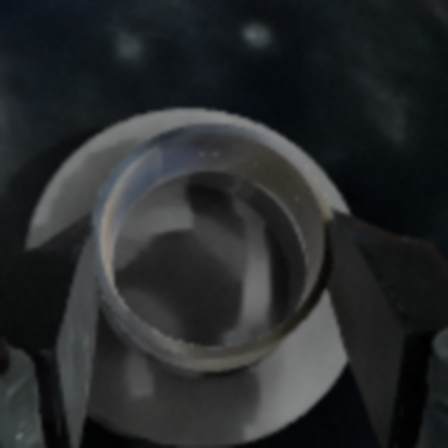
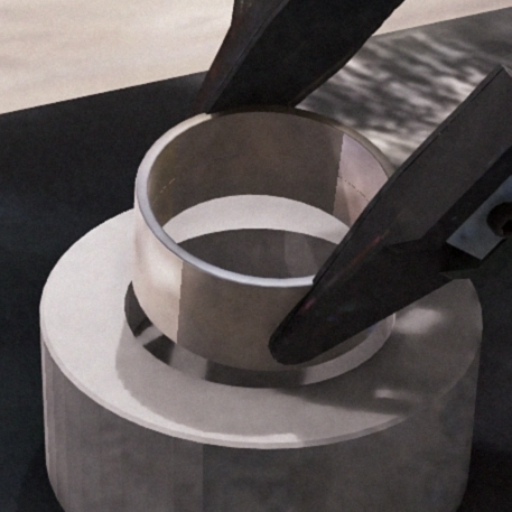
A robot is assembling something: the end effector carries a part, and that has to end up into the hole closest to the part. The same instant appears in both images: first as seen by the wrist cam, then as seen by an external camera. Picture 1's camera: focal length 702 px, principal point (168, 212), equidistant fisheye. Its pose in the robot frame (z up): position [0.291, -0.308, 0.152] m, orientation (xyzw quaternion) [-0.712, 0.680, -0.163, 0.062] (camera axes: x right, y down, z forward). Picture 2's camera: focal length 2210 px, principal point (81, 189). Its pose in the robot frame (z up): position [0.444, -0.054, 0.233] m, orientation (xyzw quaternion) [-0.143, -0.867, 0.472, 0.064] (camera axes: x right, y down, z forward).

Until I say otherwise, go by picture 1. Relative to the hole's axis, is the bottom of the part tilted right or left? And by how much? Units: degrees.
right, 10°
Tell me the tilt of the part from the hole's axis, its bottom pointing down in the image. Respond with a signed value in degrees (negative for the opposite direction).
1
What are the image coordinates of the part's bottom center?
(209, 262)
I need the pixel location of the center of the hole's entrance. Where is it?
(203, 268)
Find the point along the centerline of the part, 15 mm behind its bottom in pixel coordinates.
(212, 241)
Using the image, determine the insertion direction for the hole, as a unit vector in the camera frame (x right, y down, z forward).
[-0.15, 0.31, 0.94]
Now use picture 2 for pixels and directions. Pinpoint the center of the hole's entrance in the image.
(259, 304)
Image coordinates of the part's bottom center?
(260, 275)
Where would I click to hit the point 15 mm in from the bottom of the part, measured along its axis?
(267, 211)
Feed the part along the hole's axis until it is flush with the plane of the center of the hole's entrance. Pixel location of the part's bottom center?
(260, 303)
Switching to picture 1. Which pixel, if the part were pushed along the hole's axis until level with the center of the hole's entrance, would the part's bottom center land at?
(204, 269)
